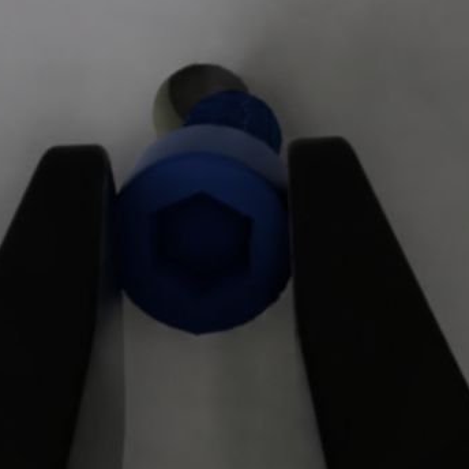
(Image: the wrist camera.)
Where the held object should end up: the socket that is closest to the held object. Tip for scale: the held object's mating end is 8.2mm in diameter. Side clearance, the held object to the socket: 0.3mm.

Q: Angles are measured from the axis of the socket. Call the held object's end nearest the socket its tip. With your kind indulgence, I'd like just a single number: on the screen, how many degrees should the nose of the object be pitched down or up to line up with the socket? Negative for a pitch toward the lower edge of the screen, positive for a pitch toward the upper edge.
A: -4°
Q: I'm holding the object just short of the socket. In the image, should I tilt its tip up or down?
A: Down
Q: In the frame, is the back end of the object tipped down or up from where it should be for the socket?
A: down
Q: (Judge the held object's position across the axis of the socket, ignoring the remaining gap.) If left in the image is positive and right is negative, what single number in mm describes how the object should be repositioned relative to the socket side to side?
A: +3.1 mm
